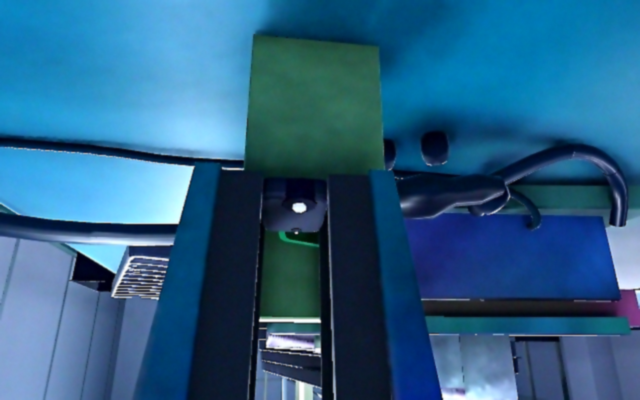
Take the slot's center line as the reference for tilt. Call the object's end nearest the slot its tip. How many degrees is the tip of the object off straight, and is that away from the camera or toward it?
6°, toward the camera
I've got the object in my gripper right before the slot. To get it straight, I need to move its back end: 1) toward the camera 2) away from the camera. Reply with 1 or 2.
1
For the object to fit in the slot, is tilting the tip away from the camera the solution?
Yes
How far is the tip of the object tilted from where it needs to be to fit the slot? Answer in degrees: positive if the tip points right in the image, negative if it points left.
+3°
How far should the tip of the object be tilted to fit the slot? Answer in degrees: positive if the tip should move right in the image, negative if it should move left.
-3°
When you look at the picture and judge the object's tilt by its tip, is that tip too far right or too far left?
The tip is too far right.
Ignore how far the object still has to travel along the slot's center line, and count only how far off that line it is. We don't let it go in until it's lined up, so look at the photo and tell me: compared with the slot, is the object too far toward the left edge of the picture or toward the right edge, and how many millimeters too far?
Toward the left edge, 5.8 mm
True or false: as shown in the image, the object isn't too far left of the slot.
False
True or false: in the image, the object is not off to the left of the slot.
False
